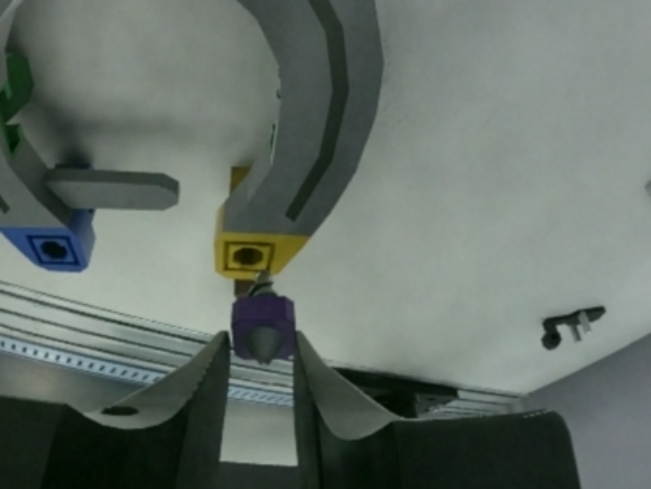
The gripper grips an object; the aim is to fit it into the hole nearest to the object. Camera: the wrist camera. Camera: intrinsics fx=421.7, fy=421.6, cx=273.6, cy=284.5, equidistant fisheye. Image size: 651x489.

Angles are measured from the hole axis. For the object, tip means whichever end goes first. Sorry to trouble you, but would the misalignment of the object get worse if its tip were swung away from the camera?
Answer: Yes
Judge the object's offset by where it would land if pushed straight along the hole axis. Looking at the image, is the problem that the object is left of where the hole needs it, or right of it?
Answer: It's right of it.
